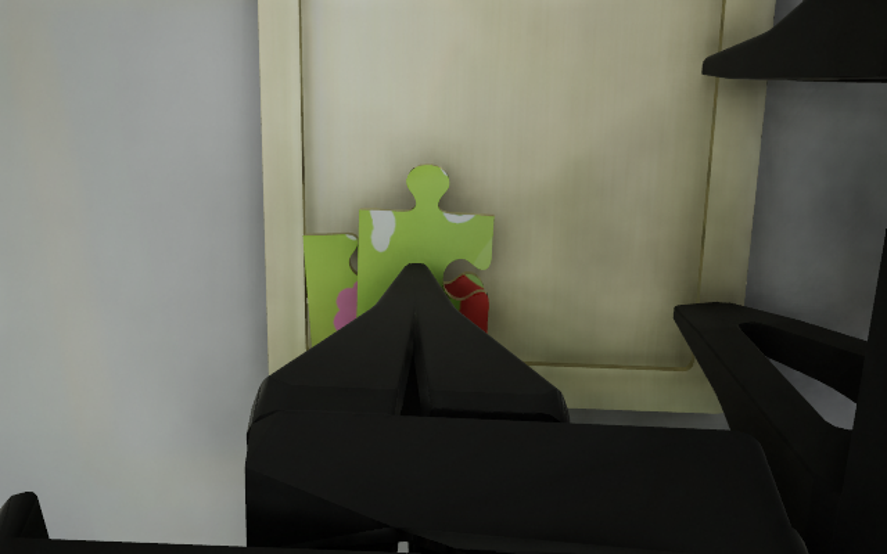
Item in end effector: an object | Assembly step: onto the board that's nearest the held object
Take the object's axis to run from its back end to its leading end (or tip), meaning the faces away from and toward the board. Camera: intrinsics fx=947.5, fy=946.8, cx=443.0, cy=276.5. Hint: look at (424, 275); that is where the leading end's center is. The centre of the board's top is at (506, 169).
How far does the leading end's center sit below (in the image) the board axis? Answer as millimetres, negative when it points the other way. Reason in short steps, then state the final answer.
Leading end at (424, 275), board at (506, 169)
Gap along the axis ≈ 2.8 mm
Pushed straight on, it lands at (425, 272)
Its miss has a component of 102.9 px down in the image
Scale that way ≈ 4.46 px/mm
Offset = 102.9 / 4.46 = 23.1 mm
Final answer: 23.1
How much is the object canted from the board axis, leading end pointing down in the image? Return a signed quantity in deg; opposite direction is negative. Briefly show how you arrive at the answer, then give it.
Leading end at (424, 275)
10 mm back along its center line: (422, 287)
If it were straight, that would be at (421, 287)
The difference has a component of 0.1 px down in the image
At about 4.58 px/mm, that's 0.1 / 4.58 = 0.0 mm
Its back end leans asin(0.0 / 10) = 0° that way
Final answer: 0
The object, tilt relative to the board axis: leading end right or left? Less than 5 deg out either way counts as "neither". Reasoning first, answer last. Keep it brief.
Leading end at (424, 275)
10 mm back along its center line: (422, 287)
If it were straight, that would be at (421, 287)
The difference has a component of 1.1 px right
At about 4.74 px/mm, that's 1.1 / 4.74 = 0.2 mm
Its back end leans asin(0.2 / 10) = 1° that way, so its leading end points left
Final answer: neither
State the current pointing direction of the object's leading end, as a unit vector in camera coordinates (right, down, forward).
[0.01, -0.26, 0.97]
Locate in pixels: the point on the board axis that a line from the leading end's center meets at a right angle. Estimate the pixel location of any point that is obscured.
(506, 171)
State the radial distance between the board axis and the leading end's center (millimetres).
29.1 mm
